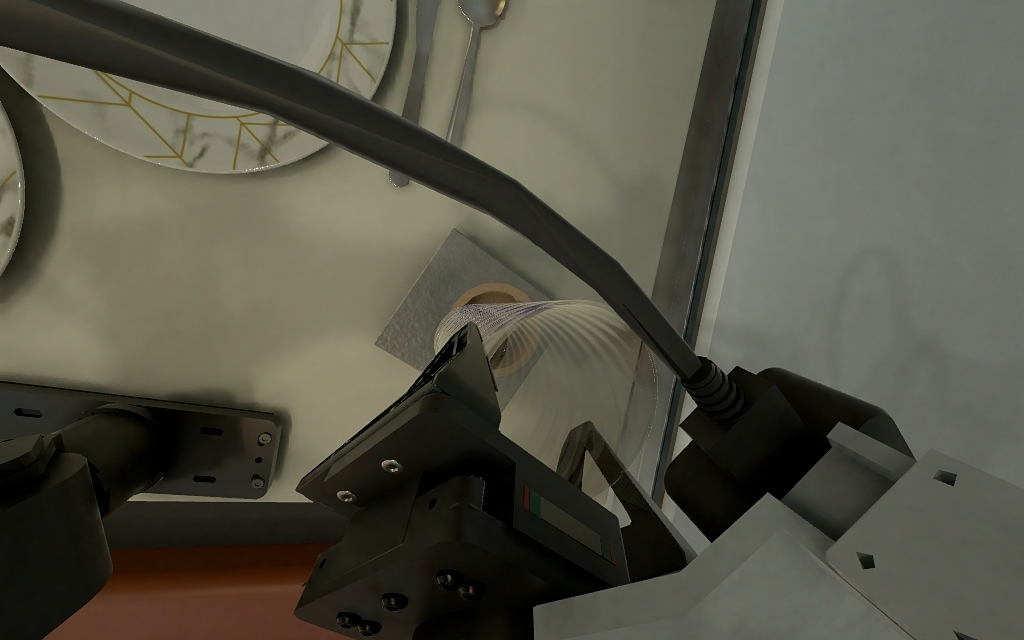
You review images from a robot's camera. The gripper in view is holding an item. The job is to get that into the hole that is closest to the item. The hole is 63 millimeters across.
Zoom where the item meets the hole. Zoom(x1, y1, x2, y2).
zoom(320, 270, 600, 550)
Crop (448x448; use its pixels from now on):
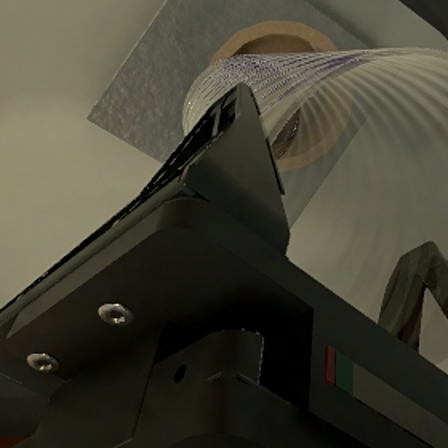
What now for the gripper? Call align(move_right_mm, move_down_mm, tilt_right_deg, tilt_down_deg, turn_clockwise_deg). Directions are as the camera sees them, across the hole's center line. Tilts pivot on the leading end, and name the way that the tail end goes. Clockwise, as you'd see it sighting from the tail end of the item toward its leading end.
align(18.8, -6.0, -8, 2, 0)
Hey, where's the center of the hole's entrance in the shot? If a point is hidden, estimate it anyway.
x=279, y=97
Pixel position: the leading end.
x=242, y=114
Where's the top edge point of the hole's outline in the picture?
x=278, y=33
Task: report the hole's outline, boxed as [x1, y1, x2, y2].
[214, 34, 340, 159]
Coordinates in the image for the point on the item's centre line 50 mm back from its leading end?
x=276, y=136
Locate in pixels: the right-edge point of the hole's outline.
x=341, y=94
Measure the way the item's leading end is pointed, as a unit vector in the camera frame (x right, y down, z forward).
[-0.37, -0.12, 0.92]
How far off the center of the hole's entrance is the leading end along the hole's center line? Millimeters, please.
Can't tell exactly at this size: roughly 0 to 26 mm. A closer look would help.
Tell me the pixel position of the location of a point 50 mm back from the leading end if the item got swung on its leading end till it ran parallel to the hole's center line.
x=258, y=143
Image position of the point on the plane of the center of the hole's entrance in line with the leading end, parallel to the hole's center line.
x=241, y=111
